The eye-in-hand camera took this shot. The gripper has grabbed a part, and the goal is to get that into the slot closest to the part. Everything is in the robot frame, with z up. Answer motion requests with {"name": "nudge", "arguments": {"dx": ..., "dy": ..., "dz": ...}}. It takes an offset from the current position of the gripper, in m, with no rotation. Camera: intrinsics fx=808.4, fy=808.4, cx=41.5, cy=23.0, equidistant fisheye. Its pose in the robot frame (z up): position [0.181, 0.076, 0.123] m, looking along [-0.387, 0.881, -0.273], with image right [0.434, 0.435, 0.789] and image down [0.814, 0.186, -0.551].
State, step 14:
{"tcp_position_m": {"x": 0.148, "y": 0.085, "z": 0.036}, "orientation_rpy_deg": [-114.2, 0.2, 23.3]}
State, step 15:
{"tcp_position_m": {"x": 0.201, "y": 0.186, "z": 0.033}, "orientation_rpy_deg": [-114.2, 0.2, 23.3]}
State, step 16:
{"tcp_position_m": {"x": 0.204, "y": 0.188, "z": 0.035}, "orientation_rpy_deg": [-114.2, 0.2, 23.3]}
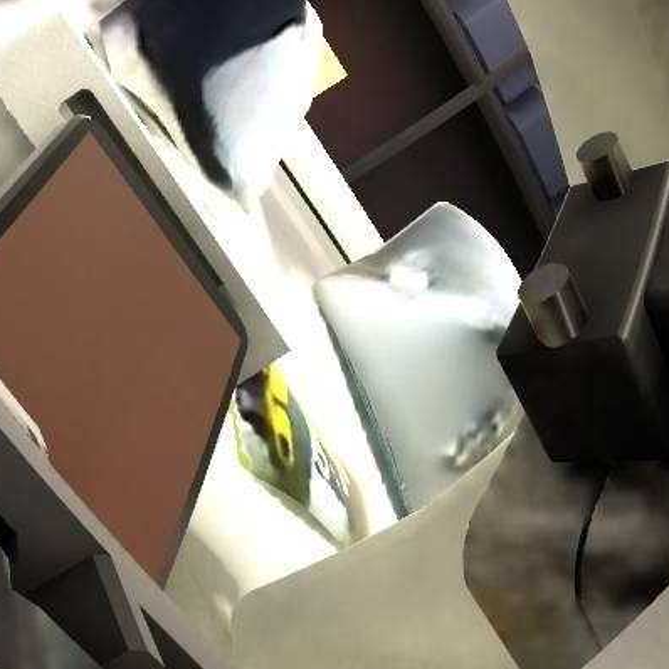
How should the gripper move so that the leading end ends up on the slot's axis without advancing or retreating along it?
{"name": "nudge", "arguments": {"dx": -0.002, "dy": -0.001, "dz": -0.001}}
